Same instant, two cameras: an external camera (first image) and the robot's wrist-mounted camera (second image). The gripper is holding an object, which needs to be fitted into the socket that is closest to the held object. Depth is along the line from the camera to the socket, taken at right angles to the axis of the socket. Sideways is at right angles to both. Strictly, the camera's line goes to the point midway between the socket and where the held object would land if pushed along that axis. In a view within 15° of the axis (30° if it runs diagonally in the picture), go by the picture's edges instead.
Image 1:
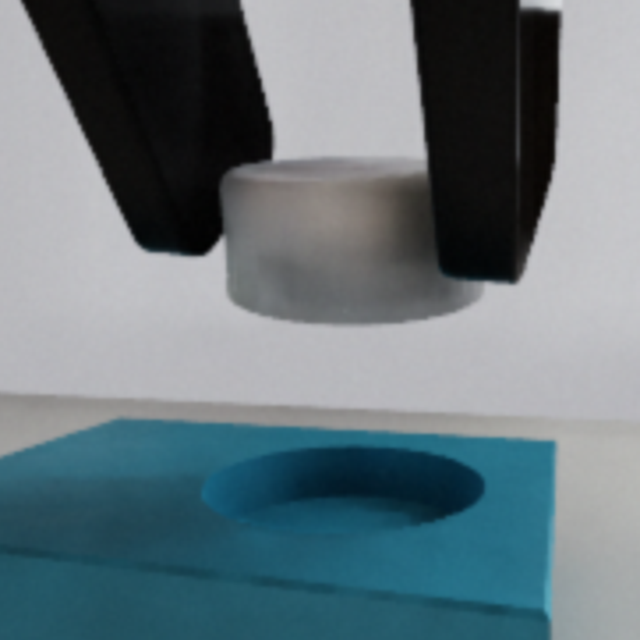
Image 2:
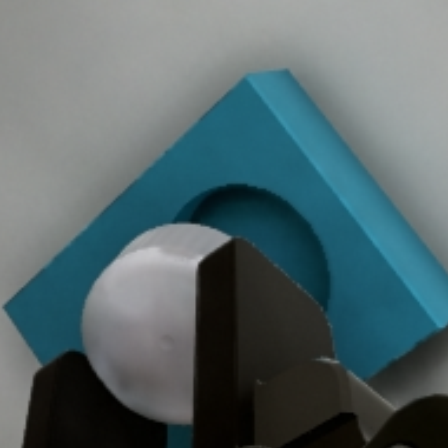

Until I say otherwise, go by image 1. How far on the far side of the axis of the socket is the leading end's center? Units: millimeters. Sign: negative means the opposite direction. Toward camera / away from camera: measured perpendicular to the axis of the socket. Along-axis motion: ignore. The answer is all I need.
-1.7
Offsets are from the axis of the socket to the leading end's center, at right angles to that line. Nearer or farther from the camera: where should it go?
farther
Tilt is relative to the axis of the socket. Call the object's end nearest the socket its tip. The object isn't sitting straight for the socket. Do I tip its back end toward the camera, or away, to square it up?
Away
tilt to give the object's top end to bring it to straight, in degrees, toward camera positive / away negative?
-13.9°
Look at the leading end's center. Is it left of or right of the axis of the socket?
Right
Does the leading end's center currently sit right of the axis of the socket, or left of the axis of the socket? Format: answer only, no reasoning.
Right
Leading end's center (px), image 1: [355, 285]
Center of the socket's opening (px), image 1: [344, 480]
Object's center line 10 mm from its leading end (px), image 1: [354, 191]
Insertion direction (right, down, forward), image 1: [0.01, 0.98, 0.18]
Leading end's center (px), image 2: [191, 308]
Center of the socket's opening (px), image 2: [241, 276]
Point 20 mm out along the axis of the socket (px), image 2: [186, 305]
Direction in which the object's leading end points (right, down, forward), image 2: [0.28, -0.28, 0.92]
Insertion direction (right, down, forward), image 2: [0.48, -0.15, 0.87]
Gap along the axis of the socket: 22.8 mm
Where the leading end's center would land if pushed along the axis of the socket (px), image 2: [253, 274]
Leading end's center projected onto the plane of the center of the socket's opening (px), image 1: [358, 485]
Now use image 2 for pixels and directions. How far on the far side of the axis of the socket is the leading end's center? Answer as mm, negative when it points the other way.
-2.3
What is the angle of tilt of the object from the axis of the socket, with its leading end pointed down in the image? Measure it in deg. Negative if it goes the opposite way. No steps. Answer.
-12.3
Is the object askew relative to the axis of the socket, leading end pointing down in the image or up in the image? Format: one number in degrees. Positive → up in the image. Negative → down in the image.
+12.3
